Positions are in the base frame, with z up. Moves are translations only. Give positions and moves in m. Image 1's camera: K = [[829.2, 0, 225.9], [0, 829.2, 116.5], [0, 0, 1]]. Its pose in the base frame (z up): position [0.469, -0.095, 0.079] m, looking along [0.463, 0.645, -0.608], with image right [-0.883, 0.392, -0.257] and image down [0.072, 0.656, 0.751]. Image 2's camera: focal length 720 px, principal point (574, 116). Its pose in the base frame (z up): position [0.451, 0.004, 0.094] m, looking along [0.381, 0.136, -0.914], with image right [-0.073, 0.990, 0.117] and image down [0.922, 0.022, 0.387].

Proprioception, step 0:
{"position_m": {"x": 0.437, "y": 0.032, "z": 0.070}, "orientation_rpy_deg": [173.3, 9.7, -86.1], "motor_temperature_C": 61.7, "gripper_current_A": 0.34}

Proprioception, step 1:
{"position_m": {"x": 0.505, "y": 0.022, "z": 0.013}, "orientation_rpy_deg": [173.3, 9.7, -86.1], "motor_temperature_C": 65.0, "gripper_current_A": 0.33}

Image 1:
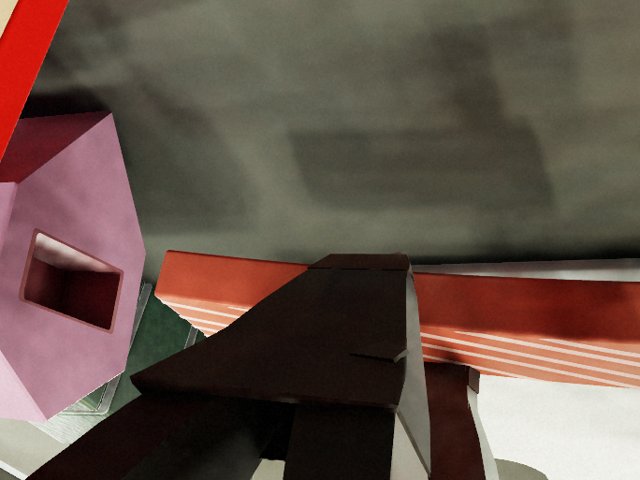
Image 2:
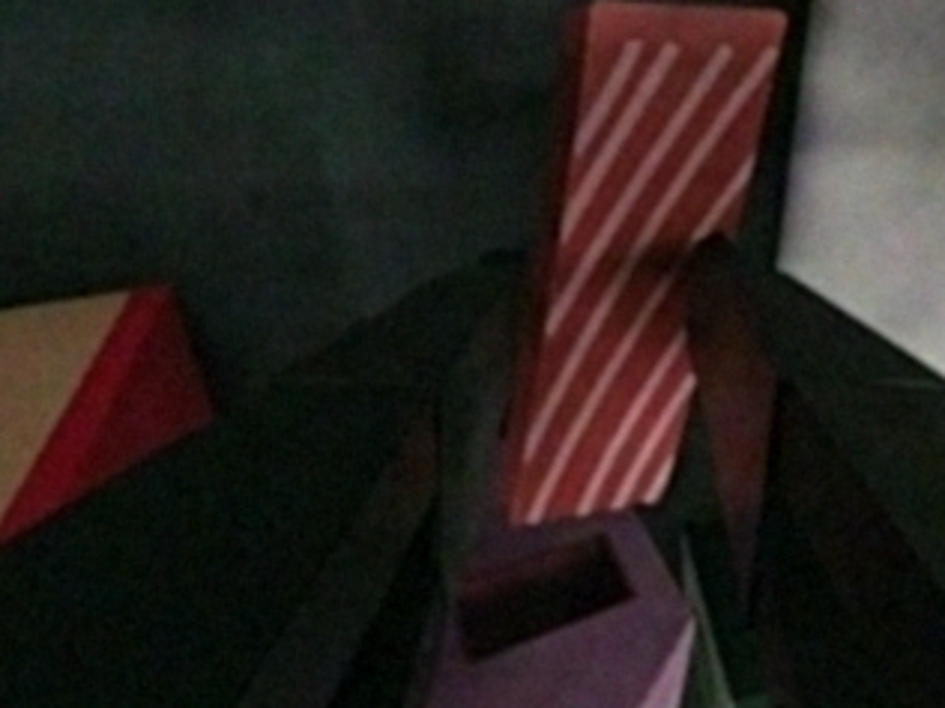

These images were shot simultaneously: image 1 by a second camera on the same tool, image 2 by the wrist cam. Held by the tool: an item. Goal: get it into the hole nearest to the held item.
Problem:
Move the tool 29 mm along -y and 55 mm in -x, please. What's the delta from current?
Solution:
{"x": -0.055, "y": -0.029, "z": 0.000}
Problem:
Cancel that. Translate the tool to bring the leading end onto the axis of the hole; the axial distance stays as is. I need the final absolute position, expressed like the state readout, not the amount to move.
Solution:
{"x": 0.505, "y": 0.017, "z": 0.014}
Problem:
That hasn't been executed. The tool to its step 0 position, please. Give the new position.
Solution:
{"x": 0.437, "y": 0.032, "z": 0.070}
